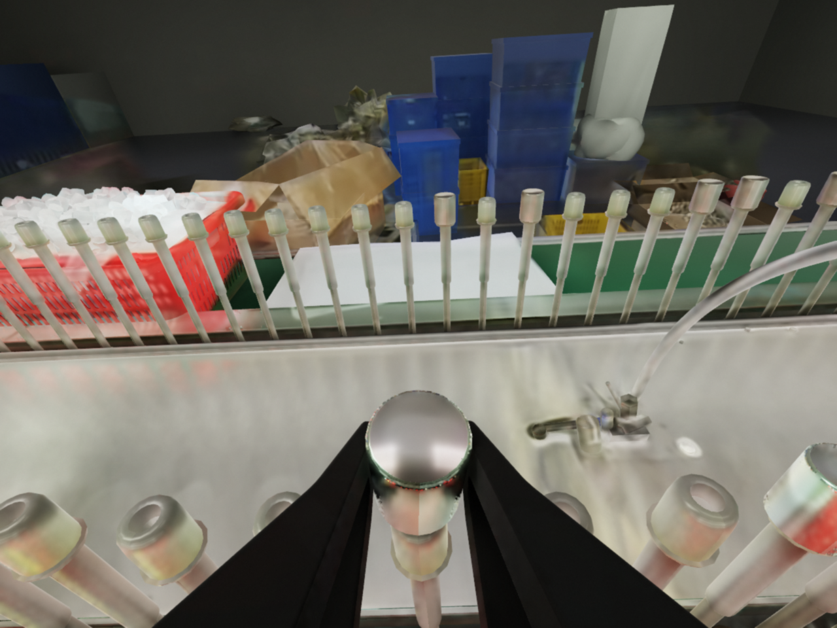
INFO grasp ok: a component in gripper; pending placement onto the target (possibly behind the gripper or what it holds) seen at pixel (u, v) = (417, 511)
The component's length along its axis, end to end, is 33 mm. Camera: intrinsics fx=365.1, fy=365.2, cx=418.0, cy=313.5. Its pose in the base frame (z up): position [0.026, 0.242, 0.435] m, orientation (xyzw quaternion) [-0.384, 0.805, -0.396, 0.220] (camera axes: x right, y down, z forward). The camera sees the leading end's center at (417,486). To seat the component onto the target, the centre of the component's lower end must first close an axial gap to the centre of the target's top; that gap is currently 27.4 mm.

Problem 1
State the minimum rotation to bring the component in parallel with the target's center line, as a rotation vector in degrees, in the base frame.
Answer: [2, 8, 0]
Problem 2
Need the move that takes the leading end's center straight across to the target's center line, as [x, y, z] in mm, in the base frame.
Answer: [5.5, -2.4, 0.0]
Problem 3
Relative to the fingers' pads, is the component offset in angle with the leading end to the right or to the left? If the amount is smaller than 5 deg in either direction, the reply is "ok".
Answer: ok
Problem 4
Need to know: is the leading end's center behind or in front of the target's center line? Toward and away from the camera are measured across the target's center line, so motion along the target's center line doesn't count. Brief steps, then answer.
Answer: Leading end at (417,486), target at (417,511)
Gap along the axis ≈ 27.4 mm
Pushed straight on, it lands at (421,529)
Its miss has a component of 17.9 px toward the viewer
Scale that way ≈ 3.0 px/mm
Offset = 17.9 / 3.0 = 6.0 mm
=> in front
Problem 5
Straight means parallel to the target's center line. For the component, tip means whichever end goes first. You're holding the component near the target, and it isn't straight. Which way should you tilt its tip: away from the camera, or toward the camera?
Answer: toward
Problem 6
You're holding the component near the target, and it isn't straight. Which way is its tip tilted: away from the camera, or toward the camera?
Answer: away
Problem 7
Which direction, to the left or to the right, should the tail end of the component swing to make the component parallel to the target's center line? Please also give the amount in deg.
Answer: left, 3 deg
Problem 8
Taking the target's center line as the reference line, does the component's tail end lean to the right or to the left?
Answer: right
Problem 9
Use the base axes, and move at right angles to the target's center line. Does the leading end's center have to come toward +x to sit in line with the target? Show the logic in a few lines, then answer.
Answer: Move to the right ≈ -0.9 mm, along [-0.53, -0.85, 0.00]
Move away from the viewer ≈ 6.0 mm, along [0.85, -0.53, 0.00]
x: -0.9 × -0.53 + 6.0 × 0.85 = 5.6 mm
=> yes
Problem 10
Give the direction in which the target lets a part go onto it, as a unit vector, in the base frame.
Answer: [0.00, 0.00, -1.00]
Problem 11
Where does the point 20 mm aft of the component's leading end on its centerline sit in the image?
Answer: (418,456)
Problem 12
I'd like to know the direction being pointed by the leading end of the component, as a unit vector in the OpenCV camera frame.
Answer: [-0.01, 0.72, 0.69]
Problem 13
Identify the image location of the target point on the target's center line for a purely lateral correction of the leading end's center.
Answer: (413,468)
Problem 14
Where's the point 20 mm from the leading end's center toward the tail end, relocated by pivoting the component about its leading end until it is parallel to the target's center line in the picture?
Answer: (414,447)
